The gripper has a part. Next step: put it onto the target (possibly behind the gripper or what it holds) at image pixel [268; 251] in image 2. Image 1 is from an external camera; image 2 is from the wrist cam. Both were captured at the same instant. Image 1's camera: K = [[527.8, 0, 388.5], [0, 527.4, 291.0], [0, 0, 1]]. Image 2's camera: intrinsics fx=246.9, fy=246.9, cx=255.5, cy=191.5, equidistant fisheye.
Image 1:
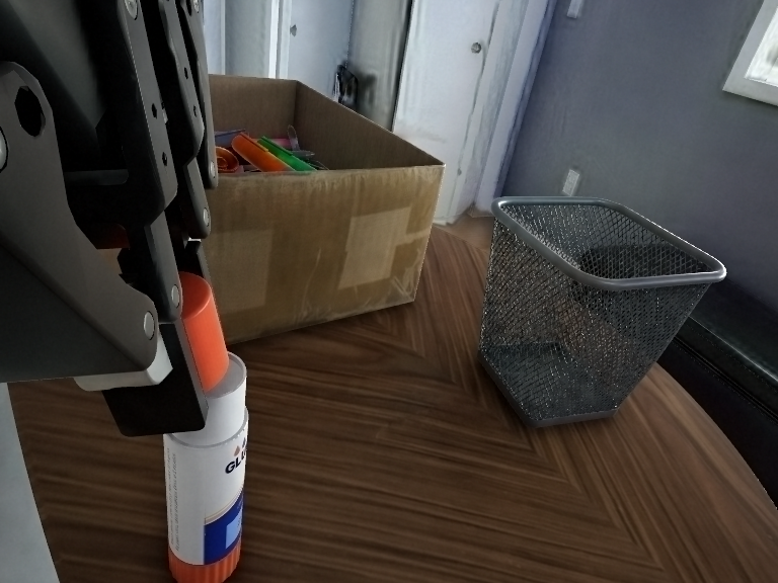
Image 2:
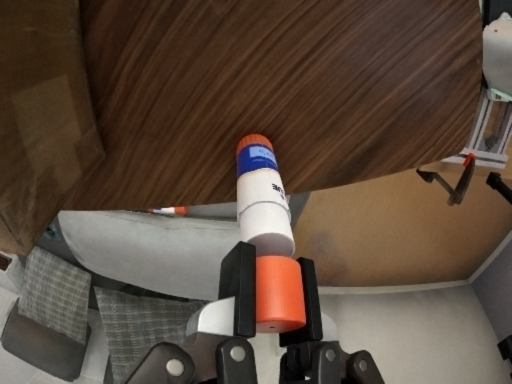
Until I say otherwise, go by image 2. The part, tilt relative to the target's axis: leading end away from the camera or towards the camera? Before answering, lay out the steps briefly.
If it were straight, the part would be seen about 54° from end-on
It's seen about 65° from end-on
Its rear end leans 65 - 54 = 11° away from the camera, so its leading end points towards the camera
Answer: towards

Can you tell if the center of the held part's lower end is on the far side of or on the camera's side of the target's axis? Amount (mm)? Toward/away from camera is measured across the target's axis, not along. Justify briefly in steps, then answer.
Image 2: leading end at (269, 269), target at (268, 251)
Image 1: leading end at (181, 369), target at (207, 372)
Let g be the gap along the axis, d the offset away from image 2's camera, and s the offset to the right in image 2
s ≈ -0.5 mm
In image 2 it looks 8.1 mm out along the axis: 0.76 g + 0.65 d = 8.1
In image 1 it looks 1.1 mm out along the axis: 0.75 g - 0.29 d - 0.6 s = 1.1
Solving: g = 4.1 mm, d = 7.7 mm
Answer: 7.7 mm to the far side

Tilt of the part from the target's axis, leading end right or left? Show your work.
Leading end at (269, 269)
20 mm back along its center line: (271, 313)
If it were straight, that would be at (274, 310)
The difference has a component of 3.5 px left
At about 2.56 px/mm, that's 3.5 / 2.56 = 1.4 mm
Its rear end leans asin(1.4 / 20) = 4° that way, so its leading end points right
Answer: right
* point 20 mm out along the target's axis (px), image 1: (207, 318)
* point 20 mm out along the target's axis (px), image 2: (273, 291)
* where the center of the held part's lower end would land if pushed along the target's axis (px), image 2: (268, 262)
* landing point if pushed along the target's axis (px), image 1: (181, 379)
